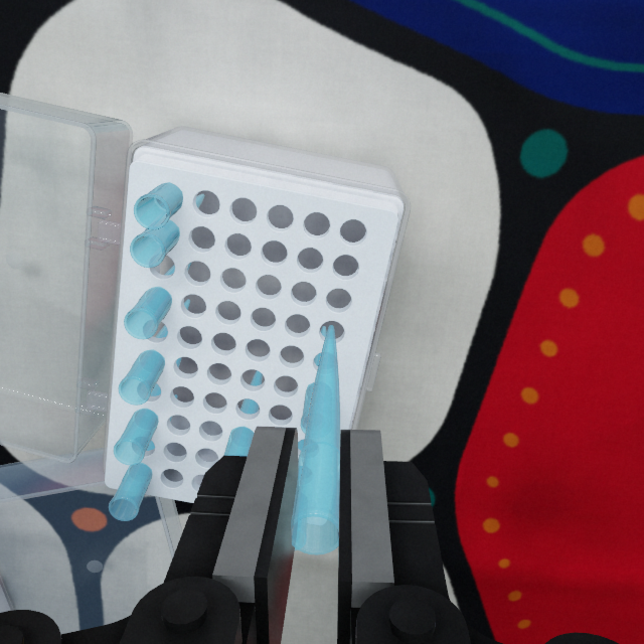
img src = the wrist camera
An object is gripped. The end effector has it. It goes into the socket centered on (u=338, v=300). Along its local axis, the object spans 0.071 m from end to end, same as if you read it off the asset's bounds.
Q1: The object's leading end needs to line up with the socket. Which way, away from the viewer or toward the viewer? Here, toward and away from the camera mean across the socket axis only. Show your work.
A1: Leading end at [331, 327], socket at [338, 300]
Gap along the axis ≈ 29.4 mm
Pushed straight in, it lands at [333, 289]
Its miss has a component of 11.6 px toward the viewer
Scale that way ≈ 3.18 px/mm
Offset = 11.6 / 3.18 = 3.6 mm
Answer: away

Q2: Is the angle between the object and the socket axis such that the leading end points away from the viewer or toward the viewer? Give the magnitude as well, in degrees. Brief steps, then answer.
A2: Leading end at [331, 327]
50 mm back along its center line: [321, 452]
If it were straight, that would be at [324, 431]
The difference has a component of 22.3 px away from the viewer
At about 4.57 px/mm, that's 22.3 / 4.57 = 4.9 mm
Its back end leans asin(4.9 / 50) = 6° that way, so its leading end points toward the viewer
Answer: toward, 6°

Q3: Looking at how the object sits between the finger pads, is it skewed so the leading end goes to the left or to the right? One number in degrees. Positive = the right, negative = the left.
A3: 0

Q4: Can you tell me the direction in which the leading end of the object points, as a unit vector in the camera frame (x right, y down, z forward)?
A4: [0.05, -0.47, 0.88]
